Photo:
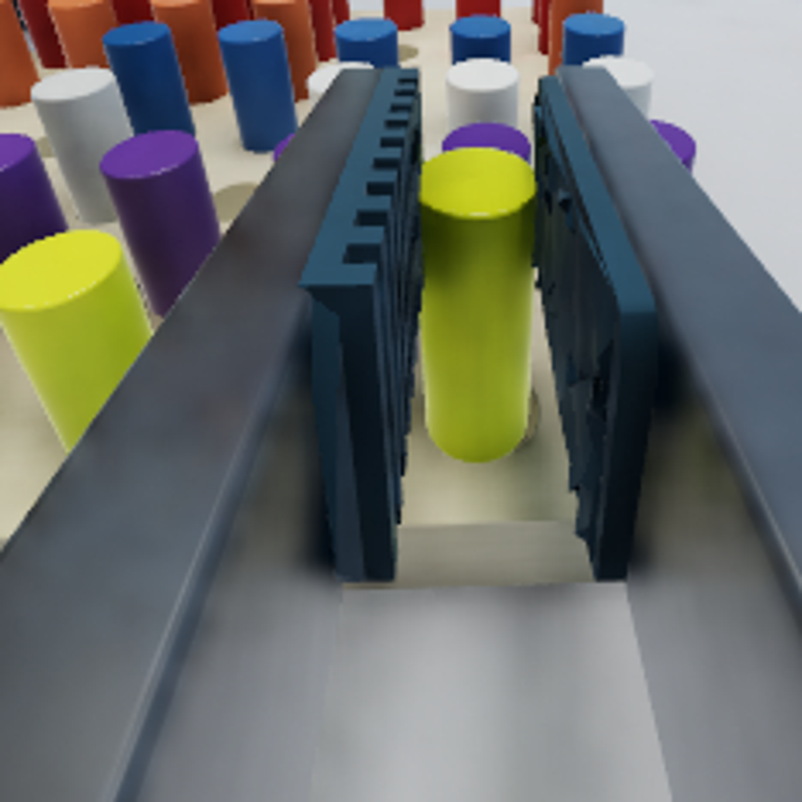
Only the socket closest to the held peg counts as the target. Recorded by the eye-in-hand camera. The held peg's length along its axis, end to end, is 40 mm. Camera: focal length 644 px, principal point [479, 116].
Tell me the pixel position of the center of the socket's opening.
[490, 408]

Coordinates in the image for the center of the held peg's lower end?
[477, 417]

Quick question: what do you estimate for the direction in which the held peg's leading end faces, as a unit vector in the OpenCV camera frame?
[0.00, 0.89, 0.46]

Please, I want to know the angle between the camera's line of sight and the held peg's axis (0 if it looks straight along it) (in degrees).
37.4

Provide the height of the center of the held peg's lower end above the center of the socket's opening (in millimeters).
0.4

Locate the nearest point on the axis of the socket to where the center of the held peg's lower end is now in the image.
[490, 406]

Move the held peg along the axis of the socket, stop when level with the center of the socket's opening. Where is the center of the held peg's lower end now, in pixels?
[477, 419]

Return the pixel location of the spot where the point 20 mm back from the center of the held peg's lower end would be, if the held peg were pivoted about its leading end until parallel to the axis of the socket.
[474, 314]

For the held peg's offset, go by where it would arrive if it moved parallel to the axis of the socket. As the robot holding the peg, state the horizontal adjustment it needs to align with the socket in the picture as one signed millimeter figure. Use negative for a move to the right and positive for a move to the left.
-1.9 mm

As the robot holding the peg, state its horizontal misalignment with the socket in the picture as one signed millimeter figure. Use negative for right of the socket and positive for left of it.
+1.9 mm

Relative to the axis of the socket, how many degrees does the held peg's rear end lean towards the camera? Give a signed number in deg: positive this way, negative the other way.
-1.2
